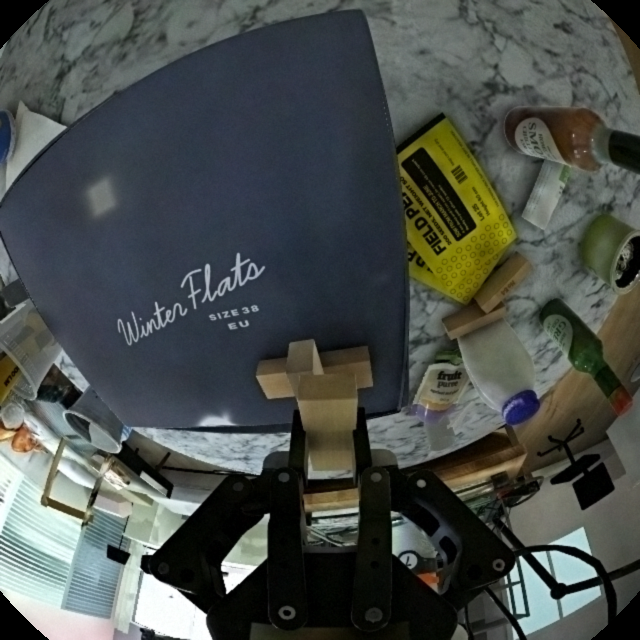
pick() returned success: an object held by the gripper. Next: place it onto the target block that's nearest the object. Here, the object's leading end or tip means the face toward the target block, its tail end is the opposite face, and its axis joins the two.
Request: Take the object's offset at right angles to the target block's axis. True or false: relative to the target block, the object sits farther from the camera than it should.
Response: False

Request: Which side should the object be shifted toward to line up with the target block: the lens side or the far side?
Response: the far side

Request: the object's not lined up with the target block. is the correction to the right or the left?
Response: to the left

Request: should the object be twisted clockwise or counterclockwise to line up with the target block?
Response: counterclockwise

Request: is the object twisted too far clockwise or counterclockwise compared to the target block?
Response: clockwise
